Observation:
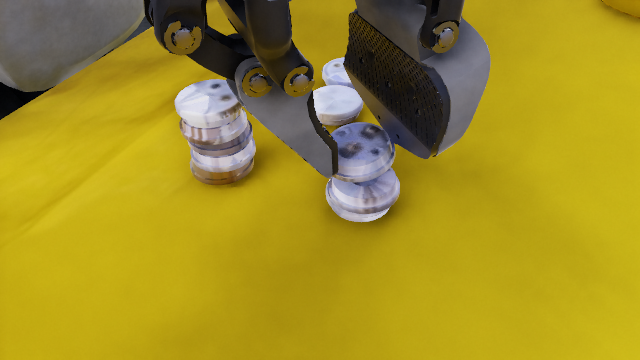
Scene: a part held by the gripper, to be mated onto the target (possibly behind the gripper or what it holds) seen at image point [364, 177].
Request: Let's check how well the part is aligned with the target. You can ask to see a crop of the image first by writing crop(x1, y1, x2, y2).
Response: crop(290, 80, 440, 230)
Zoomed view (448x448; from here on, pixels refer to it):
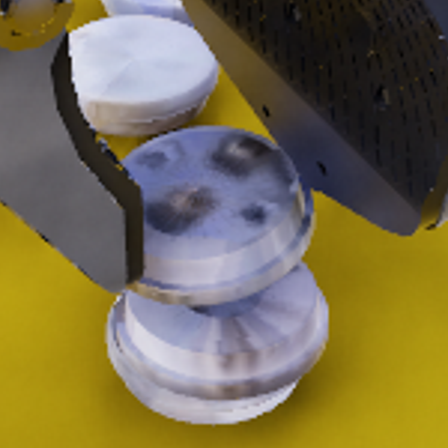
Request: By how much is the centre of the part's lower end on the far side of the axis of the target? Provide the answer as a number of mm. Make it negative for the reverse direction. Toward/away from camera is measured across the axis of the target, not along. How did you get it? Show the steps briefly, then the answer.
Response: Bottom at [205, 230], target at [221, 290]
Gap along the axis ≈ 7.7 mm
Pushed straight on, it lands at [205, 280]
Its miss has a component of 10.2 px away from the camera
Scale that way ≈ 5.27 px/mm
Offset = 10.2 / 5.27 = 1.9 mm
So: 1.9
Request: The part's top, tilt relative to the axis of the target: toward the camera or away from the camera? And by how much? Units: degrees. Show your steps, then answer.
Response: If it were straight, the part would be seen about 52° from end-on
It's seen about 47° from end-on
Its top leans 52 - 47 = 5° toward the camera, so its bottom points away from the camera
So: 5 degrees toward
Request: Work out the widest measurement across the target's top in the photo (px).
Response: 192
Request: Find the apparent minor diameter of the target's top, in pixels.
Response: 122
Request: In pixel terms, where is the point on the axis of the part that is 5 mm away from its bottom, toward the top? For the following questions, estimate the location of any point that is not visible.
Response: [200, 199]
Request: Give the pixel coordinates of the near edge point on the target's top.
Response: [221, 355]
